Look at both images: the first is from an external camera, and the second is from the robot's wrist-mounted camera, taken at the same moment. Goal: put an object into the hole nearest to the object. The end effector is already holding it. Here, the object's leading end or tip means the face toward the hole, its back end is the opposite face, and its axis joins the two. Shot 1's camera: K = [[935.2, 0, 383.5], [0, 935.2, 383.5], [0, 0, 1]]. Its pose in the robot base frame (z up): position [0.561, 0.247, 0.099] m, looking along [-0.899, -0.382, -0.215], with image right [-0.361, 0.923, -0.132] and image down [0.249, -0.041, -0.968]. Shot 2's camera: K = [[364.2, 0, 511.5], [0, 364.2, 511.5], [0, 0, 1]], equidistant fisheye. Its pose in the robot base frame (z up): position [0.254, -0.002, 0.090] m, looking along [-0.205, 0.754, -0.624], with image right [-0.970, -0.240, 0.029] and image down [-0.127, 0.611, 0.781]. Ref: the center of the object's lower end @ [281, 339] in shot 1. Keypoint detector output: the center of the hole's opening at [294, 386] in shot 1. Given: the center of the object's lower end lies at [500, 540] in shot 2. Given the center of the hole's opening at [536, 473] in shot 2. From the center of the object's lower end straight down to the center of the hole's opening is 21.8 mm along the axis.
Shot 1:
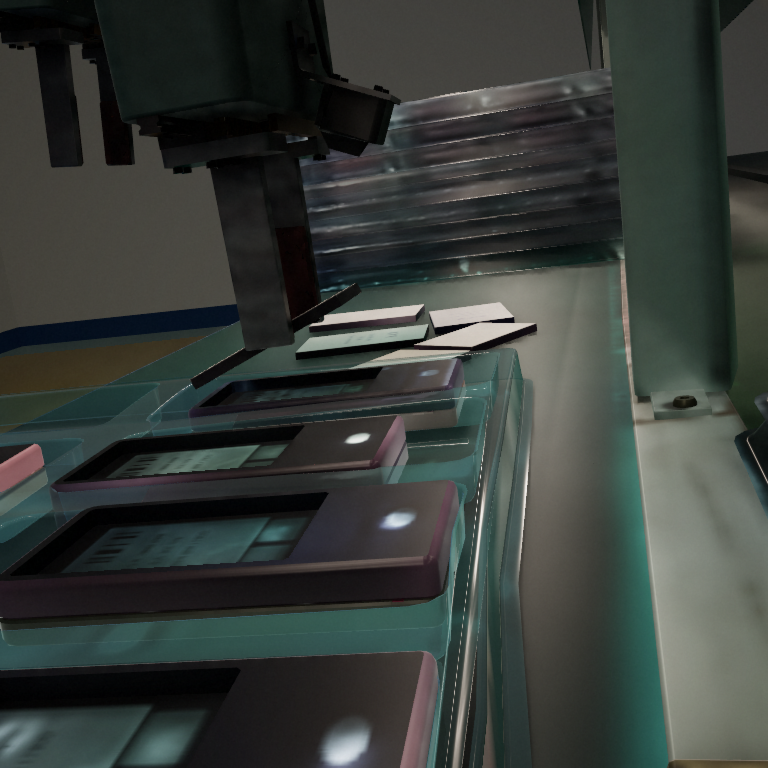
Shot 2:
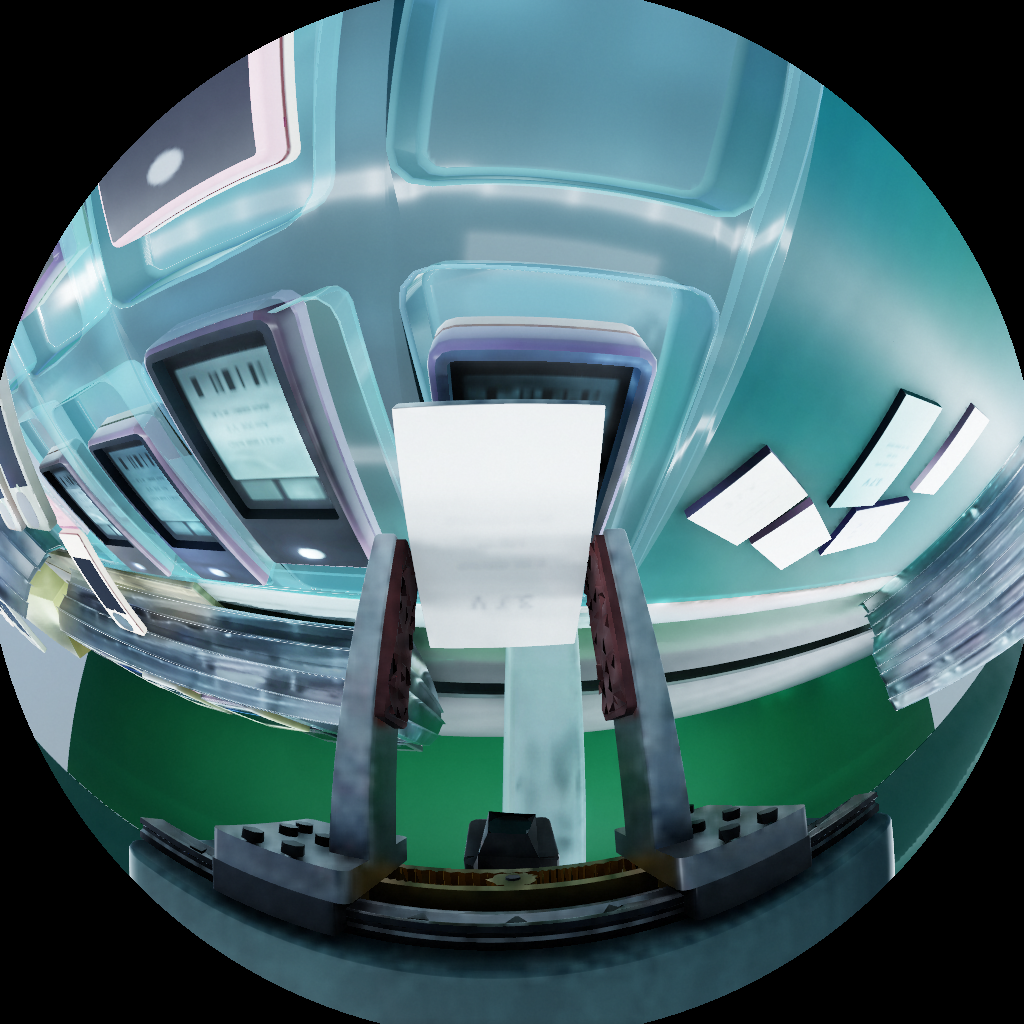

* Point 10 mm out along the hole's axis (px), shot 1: [290, 362]
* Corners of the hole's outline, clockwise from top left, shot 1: [196, 407], [231, 382], [384, 366], [367, 391]
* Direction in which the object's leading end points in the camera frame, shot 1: [0.50, 0.86, 0.11]
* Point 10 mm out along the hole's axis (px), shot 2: [539, 500]
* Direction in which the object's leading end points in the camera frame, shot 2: [-0.05, -0.48, 0.88]
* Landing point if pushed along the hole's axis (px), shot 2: [499, 475]
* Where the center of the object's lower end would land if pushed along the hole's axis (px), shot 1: [289, 392]

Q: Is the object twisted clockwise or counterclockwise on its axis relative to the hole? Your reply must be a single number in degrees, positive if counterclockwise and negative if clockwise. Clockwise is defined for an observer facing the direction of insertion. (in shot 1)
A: 0

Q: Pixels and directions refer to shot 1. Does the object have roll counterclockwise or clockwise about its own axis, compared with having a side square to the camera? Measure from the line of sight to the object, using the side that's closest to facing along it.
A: Clockwise

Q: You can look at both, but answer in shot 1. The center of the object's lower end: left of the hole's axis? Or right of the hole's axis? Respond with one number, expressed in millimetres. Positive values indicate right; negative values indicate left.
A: -2.1

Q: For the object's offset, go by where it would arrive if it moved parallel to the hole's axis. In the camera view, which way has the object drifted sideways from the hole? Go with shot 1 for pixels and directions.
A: To the left

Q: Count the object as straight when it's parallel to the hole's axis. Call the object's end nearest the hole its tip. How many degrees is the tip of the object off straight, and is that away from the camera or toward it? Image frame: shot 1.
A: 8°, toward the camera

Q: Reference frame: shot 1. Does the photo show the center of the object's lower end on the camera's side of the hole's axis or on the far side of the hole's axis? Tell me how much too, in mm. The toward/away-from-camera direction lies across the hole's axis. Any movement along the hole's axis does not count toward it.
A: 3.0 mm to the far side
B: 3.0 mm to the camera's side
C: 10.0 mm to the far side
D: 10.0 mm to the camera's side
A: D

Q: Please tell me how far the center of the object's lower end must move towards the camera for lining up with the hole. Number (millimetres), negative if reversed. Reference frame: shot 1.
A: -10.0
